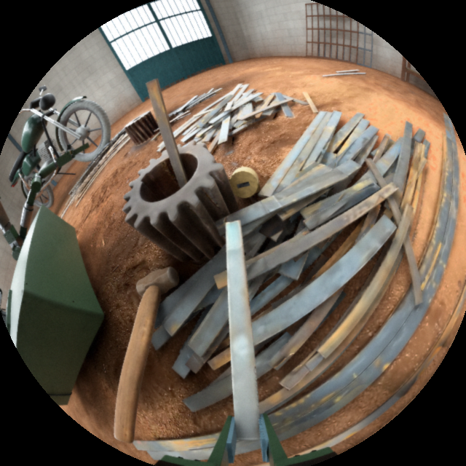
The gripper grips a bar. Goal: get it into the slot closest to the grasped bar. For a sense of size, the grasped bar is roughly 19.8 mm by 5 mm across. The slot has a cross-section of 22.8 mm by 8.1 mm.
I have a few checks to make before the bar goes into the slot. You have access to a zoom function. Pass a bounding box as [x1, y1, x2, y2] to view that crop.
[160, 180, 270, 290]
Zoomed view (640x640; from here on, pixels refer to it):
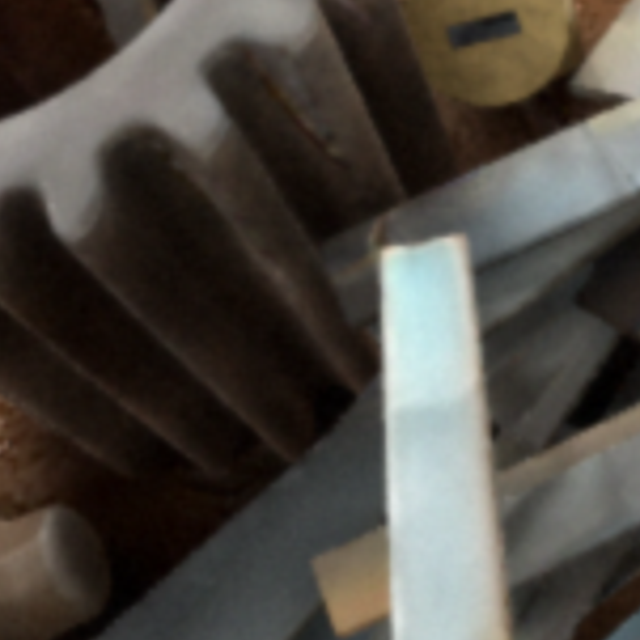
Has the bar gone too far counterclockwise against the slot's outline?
No
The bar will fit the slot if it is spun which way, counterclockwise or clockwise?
counterclockwise
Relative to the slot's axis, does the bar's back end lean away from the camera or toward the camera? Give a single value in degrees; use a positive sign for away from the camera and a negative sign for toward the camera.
8
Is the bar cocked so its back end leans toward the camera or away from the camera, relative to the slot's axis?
away
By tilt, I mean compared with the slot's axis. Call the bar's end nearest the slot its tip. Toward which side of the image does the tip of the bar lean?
Left
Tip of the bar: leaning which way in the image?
Left
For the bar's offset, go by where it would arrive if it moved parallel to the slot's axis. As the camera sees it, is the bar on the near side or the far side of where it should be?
the far side
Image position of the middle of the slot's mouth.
(483, 30)
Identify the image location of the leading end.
(424, 249)
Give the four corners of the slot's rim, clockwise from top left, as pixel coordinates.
(447, 27), (512, 10), (519, 32), (455, 48)
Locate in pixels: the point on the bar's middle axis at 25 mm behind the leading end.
(430, 333)
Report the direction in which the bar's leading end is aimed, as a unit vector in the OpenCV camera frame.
[-0.05, -0.74, 0.67]
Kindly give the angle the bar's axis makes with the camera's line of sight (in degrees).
44 degrees
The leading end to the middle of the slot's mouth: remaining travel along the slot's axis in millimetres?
Can't tell exactly from this far: roughly 108 to 142 mm. A closer look would help.
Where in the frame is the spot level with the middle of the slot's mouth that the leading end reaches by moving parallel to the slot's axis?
(482, 45)
